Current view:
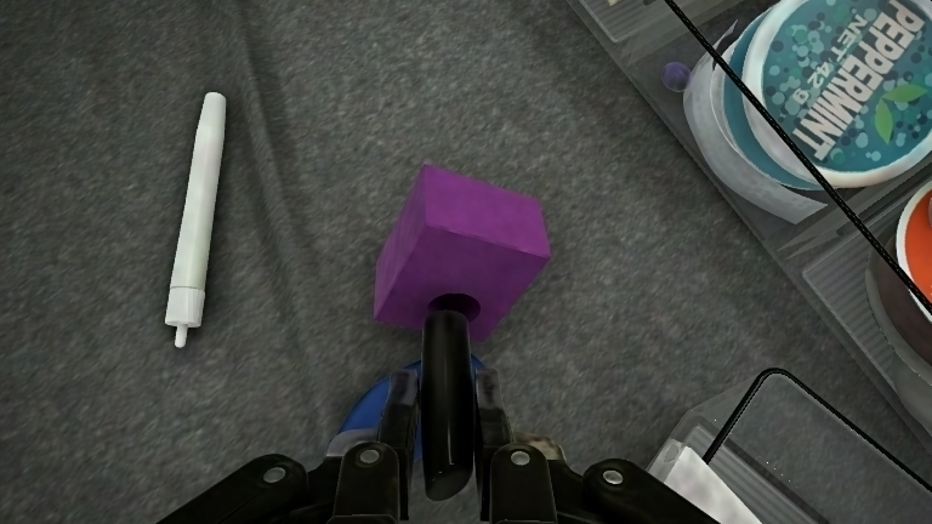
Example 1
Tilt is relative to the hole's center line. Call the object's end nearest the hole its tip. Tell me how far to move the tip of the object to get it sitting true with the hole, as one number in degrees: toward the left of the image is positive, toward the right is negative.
2°

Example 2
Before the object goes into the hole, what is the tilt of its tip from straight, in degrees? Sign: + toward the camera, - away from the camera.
+5°

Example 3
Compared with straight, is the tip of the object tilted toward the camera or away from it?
The tip is tilted 5° toward the camera.

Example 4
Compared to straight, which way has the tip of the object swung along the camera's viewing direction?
Toward the camera

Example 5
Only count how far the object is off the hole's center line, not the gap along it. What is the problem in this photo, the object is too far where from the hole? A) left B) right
A

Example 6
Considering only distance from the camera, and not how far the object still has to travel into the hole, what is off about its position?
It is too close to the camera

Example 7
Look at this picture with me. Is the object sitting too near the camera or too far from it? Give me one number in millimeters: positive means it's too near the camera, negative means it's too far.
+2.4 mm

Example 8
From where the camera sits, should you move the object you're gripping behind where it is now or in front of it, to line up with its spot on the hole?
Behind
